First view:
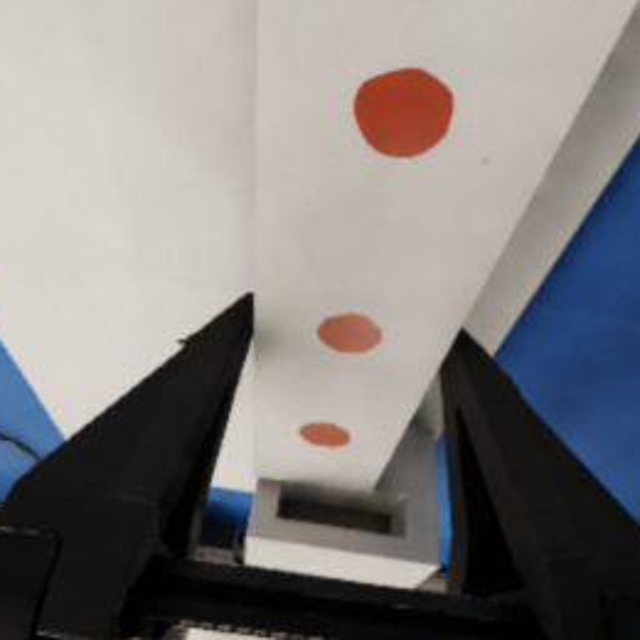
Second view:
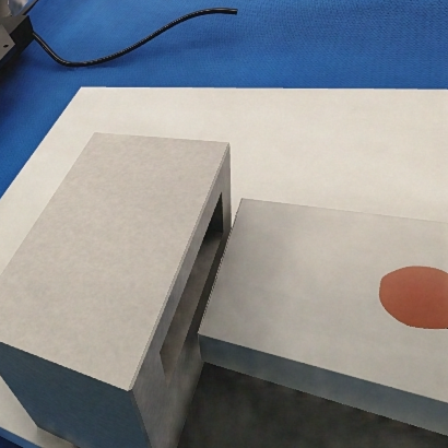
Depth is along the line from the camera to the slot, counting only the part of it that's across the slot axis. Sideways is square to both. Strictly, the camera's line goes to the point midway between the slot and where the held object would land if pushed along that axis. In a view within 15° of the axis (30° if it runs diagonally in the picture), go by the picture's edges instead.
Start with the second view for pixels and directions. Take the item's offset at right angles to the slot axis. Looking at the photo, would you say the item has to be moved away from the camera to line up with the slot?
No
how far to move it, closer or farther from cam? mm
closer, 21 mm
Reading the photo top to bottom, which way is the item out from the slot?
Toward the top
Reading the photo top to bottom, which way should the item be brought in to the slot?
Toward the bottom
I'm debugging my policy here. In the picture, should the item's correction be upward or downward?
Downward
